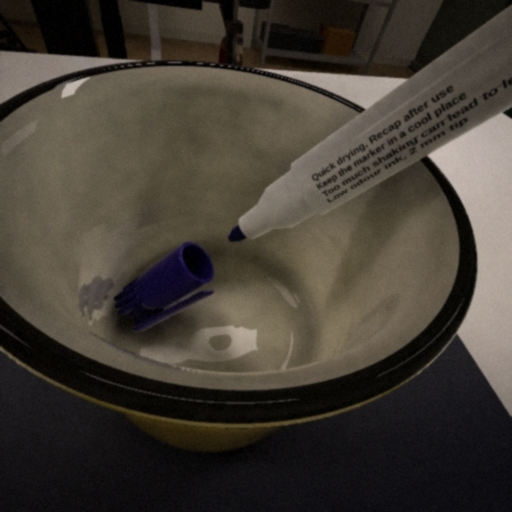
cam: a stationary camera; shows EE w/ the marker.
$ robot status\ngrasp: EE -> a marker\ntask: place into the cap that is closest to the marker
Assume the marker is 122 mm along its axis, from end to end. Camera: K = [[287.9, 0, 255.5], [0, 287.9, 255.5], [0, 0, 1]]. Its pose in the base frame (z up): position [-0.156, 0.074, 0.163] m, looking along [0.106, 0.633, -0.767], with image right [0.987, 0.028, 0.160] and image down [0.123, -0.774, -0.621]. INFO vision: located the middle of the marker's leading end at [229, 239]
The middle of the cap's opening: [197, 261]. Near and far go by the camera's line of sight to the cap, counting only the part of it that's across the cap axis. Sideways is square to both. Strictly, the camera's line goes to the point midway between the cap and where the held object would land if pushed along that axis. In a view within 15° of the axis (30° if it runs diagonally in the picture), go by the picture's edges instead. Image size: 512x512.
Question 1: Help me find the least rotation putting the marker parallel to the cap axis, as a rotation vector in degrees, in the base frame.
[-4, 3, 3]
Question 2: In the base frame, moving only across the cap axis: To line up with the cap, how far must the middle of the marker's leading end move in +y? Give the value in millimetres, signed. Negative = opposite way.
3.0
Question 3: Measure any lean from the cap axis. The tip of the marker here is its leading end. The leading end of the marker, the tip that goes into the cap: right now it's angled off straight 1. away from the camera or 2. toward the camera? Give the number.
1
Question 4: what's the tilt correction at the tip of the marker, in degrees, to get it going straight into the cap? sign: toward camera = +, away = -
+6.0°
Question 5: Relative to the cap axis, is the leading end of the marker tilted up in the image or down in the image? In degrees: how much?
Up, 0.4°
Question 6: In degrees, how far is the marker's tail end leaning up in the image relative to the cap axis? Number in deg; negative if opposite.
-0.4
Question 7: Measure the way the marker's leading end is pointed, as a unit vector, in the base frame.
[-0.63, -0.01, -0.78]
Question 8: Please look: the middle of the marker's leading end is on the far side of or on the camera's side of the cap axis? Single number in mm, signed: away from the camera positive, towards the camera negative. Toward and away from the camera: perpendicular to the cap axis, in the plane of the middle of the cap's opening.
-4.0
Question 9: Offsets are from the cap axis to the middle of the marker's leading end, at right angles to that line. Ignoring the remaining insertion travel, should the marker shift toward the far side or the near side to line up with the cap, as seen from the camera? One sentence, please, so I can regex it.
It should shift toward the far side.
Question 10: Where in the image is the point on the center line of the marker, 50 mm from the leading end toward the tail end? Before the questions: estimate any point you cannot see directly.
[394, 133]
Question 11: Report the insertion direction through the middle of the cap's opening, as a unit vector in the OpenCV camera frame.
[-0.78, 0.46, 0.43]
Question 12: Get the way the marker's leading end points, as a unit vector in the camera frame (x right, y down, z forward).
[-0.74, 0.42, 0.52]
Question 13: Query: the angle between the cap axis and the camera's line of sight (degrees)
54.1°
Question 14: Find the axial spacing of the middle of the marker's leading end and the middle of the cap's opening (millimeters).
16.9 mm
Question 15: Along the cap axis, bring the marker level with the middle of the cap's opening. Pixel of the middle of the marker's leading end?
[191, 264]
